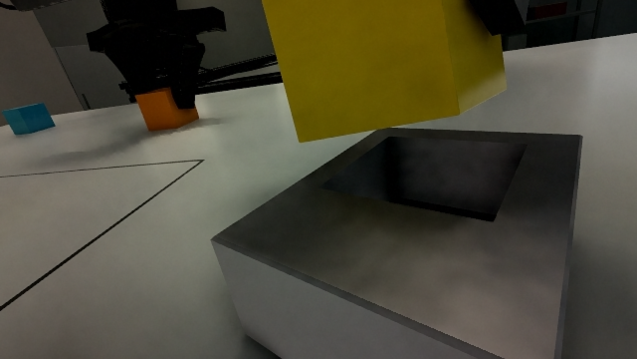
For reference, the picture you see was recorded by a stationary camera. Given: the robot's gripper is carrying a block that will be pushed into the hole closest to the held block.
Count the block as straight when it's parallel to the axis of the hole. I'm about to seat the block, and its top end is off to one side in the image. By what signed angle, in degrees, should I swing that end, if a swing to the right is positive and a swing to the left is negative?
8°

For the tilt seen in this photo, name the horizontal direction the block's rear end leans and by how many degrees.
Left, 8°

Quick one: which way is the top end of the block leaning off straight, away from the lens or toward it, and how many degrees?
Away from the lens, 10°

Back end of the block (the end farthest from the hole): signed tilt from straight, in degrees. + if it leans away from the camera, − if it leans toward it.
10°

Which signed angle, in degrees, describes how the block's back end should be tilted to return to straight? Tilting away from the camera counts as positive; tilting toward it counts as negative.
-10°

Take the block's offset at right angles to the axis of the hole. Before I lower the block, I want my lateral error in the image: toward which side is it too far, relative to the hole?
The left.

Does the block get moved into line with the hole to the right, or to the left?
right

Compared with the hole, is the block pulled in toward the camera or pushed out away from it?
Pushed out

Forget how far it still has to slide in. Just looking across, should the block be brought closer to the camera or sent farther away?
closer

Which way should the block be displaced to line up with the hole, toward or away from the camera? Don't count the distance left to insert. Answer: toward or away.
toward
